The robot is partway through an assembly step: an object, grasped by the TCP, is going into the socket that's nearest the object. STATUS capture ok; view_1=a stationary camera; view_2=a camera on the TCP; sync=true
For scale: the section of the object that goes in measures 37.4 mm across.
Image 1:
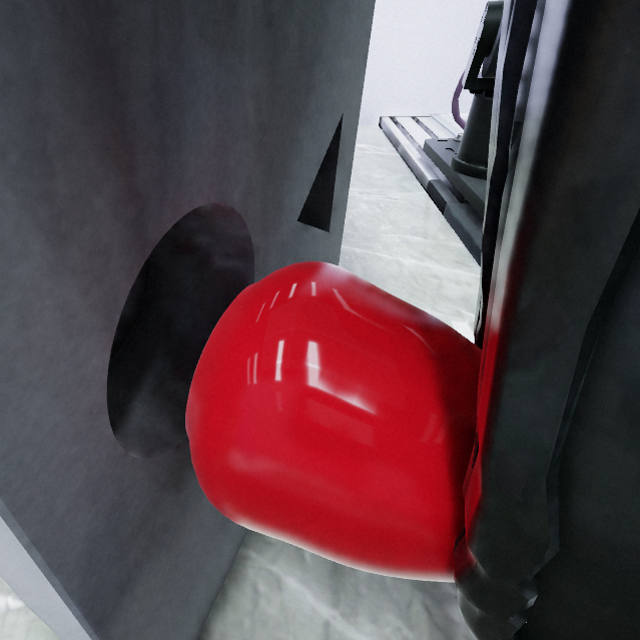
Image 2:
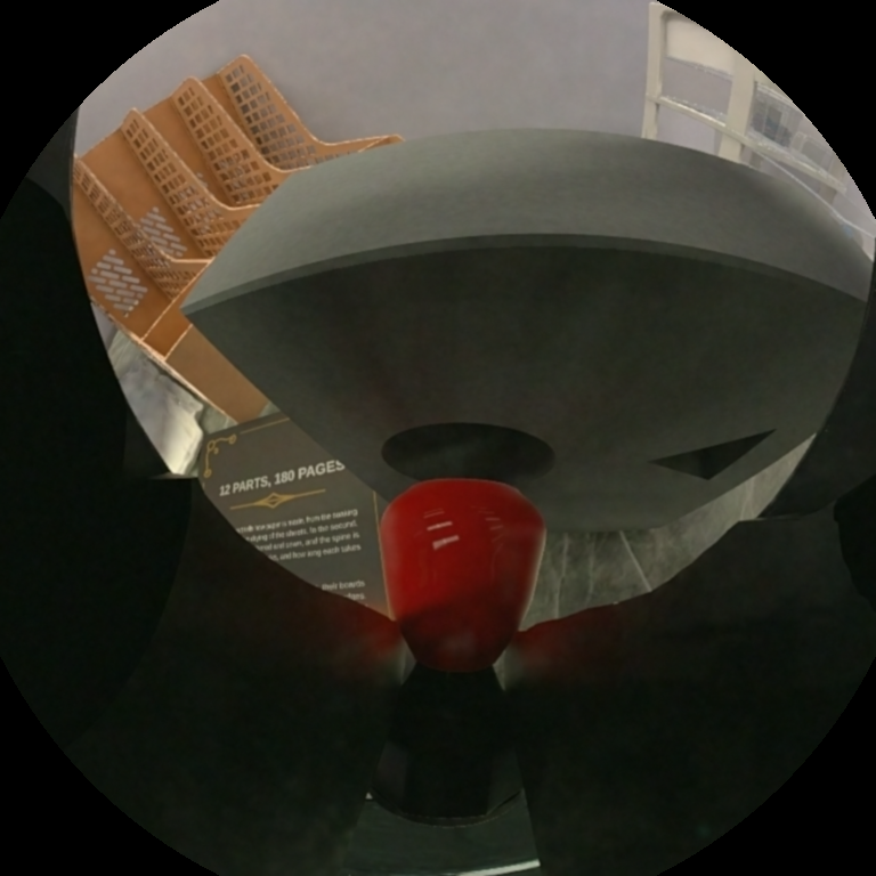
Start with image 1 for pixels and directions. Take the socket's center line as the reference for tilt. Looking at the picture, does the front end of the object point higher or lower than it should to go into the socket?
higher

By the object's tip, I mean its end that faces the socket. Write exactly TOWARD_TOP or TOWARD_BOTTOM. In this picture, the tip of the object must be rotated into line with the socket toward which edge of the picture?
TOWARD_BOTTOM

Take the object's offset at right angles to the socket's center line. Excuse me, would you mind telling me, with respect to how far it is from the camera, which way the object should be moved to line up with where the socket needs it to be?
Nearer the camera

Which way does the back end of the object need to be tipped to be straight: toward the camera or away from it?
The back end needs to be tipped toward the camera.

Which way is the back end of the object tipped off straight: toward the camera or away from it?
The back end is tipped away from the camera.

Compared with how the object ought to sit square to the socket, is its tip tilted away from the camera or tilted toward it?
Toward it

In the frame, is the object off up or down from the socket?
down
